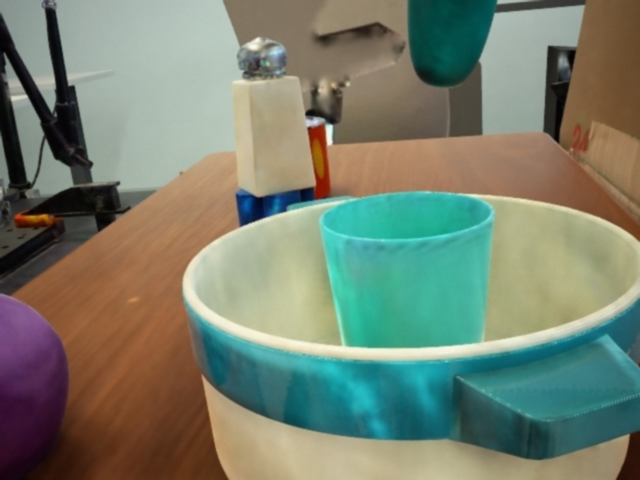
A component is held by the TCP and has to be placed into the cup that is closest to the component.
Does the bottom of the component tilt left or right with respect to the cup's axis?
left
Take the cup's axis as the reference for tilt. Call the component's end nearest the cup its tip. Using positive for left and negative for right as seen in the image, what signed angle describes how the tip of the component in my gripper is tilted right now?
10°
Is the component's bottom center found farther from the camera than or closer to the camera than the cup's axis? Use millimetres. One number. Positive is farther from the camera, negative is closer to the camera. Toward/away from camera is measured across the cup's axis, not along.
5
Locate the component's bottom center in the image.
[440, 87]
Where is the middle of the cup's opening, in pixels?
[405, 213]
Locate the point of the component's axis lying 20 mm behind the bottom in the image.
[450, 10]
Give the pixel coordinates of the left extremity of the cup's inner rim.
[323, 217]
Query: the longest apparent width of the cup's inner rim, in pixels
168 px
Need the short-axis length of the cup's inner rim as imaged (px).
46 px
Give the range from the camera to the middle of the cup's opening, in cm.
19.7 cm
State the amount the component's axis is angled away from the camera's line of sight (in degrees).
86°
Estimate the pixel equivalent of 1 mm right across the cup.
3.6
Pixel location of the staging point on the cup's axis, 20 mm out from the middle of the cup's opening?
[401, 142]
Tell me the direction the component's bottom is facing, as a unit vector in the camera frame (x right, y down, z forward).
[-0.09, 0.95, 0.30]
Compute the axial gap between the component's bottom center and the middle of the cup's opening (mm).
33 mm
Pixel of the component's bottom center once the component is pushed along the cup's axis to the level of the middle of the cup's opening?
[444, 206]
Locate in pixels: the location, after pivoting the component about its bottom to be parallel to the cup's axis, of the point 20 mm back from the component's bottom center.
[437, 10]
